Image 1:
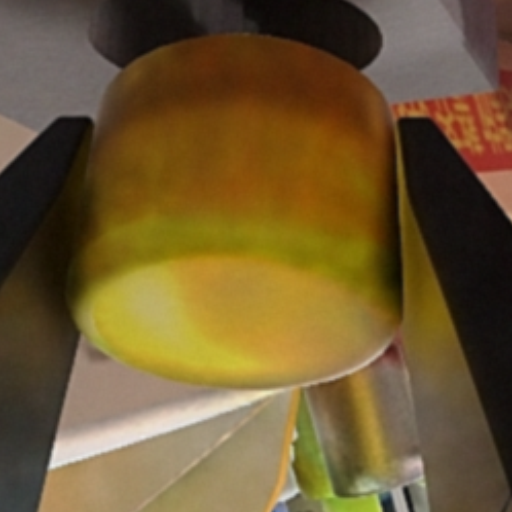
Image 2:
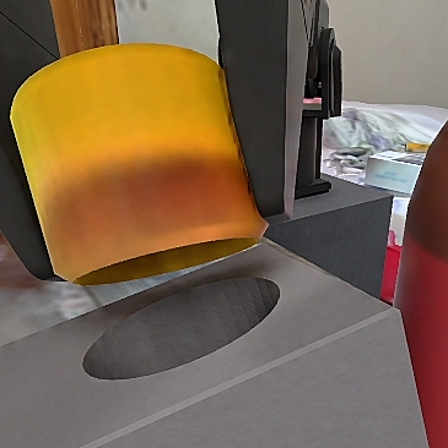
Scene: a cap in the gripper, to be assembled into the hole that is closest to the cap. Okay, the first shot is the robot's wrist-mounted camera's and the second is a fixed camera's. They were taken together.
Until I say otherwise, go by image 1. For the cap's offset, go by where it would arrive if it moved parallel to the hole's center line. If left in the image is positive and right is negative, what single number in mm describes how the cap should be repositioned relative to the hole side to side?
+1.9 mm

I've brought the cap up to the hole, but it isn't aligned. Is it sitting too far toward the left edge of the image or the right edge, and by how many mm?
The right edge, 1.9 mm

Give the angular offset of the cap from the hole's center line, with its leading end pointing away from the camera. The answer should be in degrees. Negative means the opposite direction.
20

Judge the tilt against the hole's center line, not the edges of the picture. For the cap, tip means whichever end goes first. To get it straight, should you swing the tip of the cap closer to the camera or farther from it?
closer

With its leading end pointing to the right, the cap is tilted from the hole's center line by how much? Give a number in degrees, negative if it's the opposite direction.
1
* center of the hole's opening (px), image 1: (234, 42)
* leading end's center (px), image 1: (246, 124)
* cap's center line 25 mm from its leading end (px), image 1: (233, 318)
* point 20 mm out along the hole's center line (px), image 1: (226, 207)
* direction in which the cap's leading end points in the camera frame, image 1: [0.06, -0.78, 0.62]
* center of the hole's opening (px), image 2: (182, 320)
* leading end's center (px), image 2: (170, 262)
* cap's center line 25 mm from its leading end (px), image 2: (129, 110)
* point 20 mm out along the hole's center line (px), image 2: (134, 208)
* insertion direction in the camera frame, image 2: [0.29, 0.87, 0.39]
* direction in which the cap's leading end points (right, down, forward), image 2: [0.25, 0.97, 0.06]
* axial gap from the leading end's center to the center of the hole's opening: 10.2 mm
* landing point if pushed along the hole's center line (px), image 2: (193, 317)
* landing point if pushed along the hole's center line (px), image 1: (250, 42)

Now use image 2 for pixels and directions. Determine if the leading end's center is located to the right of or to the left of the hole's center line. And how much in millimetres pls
right, 1.8 mm
